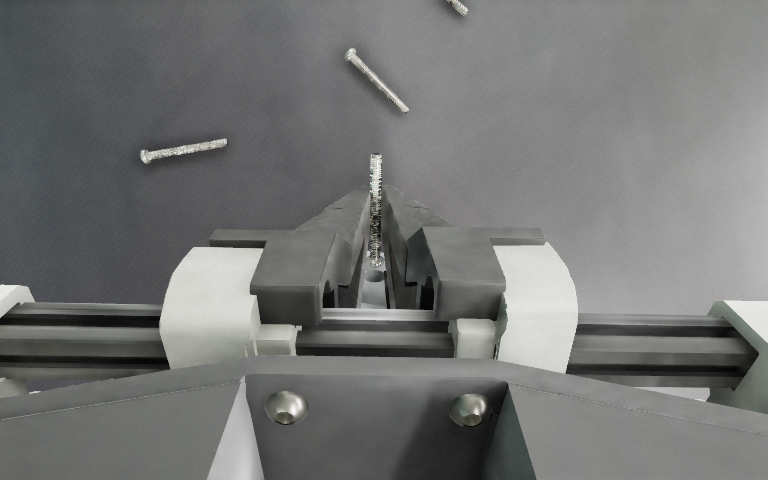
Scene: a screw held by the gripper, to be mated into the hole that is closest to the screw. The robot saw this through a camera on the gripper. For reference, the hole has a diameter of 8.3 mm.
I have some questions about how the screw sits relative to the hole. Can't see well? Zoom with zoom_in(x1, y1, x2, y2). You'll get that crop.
zoom_in(300, 210, 410, 320)
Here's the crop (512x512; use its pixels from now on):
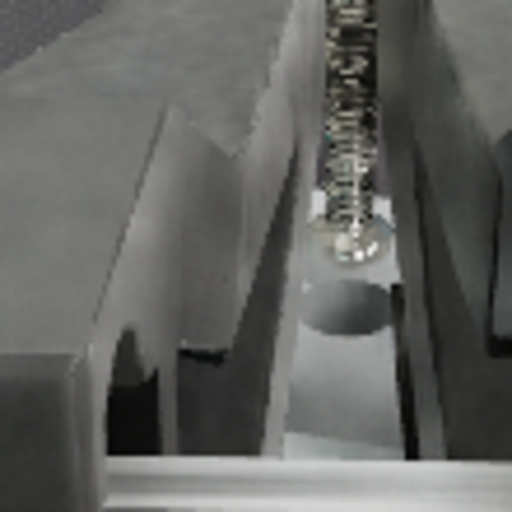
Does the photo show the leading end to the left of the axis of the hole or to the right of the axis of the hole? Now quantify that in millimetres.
Right, 0.1 mm
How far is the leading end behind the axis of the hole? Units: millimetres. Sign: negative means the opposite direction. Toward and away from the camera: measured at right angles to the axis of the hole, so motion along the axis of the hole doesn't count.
4.0
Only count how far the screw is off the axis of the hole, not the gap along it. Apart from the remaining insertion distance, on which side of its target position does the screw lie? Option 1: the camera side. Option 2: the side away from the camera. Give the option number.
2
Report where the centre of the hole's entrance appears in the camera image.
(347, 307)
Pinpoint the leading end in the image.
(349, 257)
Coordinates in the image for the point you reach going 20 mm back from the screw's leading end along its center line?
(352, 30)
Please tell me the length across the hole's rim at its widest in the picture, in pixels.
105 px
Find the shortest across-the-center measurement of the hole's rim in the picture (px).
57 px
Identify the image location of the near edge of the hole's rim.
(347, 337)
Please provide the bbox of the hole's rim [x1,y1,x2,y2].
[295, 279, 400, 337]
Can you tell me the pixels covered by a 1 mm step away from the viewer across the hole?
6.9
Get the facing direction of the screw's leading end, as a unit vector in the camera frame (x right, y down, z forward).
[-0.02, 0.89, 0.46]
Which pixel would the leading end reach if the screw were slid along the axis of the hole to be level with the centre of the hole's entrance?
(348, 281)
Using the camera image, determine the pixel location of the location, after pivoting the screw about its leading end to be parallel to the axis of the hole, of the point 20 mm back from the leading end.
(351, 32)
